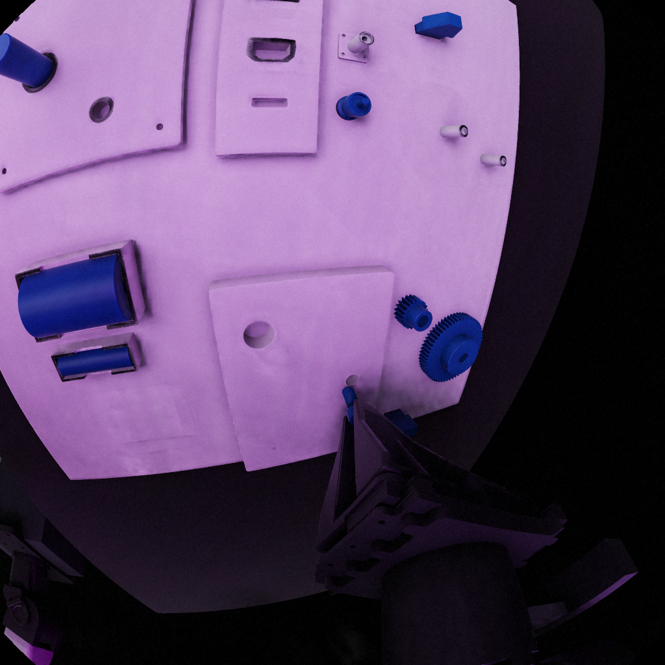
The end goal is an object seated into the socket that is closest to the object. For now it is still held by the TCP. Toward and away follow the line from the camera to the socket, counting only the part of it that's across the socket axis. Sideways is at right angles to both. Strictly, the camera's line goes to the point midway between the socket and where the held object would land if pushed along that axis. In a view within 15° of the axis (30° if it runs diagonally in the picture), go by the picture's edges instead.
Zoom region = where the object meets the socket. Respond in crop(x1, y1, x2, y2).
crop(300, 350, 400, 450)
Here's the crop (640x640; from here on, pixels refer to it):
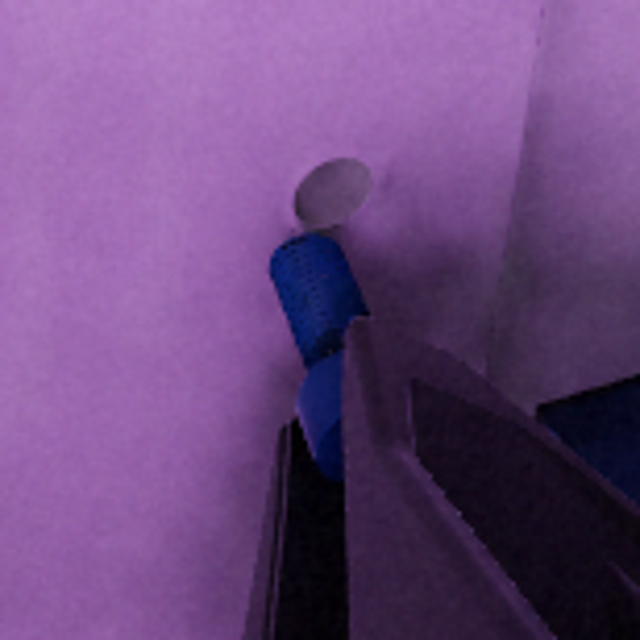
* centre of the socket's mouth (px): [333, 193]
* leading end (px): [305, 261]
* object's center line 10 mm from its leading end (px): [330, 322]
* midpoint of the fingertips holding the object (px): [376, 393]
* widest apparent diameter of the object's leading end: 77 px
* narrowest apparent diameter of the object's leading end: 56 px
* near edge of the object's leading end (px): [290, 236]
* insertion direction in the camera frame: [-0.35, -0.47, 0.81]
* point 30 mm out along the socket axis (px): [457, 377]
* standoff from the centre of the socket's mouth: 3 mm
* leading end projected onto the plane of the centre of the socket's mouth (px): [293, 241]

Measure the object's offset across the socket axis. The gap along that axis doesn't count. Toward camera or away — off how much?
3 mm away from the camera.

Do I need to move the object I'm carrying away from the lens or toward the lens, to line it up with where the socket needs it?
I need to move it toward the lens.

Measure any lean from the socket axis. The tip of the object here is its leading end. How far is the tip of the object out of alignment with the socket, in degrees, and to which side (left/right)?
7 degrees, right

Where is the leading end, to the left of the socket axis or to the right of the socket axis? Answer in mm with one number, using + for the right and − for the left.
-6

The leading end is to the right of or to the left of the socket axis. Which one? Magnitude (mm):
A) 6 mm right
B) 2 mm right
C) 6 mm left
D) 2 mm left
C
